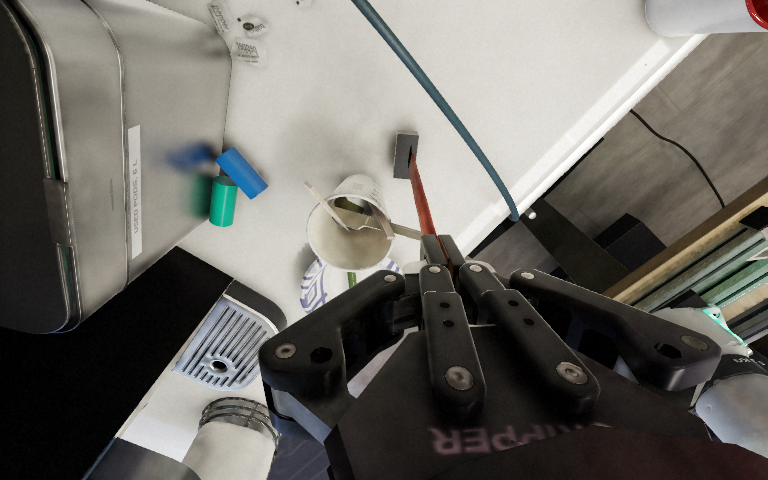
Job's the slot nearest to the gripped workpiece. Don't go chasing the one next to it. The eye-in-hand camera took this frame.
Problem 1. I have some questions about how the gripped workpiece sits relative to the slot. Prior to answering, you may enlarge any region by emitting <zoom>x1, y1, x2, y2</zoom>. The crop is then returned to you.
<zoom>370, 110, 470, 210</zoom>
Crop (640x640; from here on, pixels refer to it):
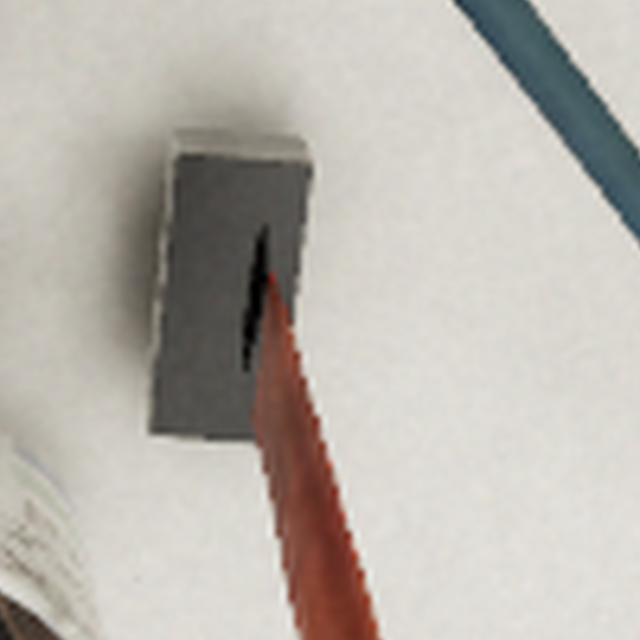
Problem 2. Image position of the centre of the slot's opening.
(255, 301)
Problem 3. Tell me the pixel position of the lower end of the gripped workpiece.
(262, 344)
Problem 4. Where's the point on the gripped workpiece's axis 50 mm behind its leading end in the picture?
(283, 428)
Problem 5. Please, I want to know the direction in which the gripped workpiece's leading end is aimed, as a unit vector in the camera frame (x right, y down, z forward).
[0.01, -0.46, 0.89]
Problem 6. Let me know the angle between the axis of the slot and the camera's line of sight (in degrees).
13.7°
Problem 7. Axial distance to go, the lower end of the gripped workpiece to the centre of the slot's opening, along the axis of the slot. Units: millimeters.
Can't tell exactly when looking along the axis: about 0 to 32 mm. A look from the side would settle it.
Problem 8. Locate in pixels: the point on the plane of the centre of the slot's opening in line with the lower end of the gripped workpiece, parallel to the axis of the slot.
(255, 310)
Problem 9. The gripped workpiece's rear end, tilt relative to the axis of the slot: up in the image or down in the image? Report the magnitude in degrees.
up, 0.5°
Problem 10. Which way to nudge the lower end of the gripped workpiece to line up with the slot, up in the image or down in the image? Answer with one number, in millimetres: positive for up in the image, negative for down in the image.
1.6
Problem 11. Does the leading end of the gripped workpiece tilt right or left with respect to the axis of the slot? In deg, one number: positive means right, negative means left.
-0.5
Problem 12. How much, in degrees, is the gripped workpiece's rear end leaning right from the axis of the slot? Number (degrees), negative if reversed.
0.5
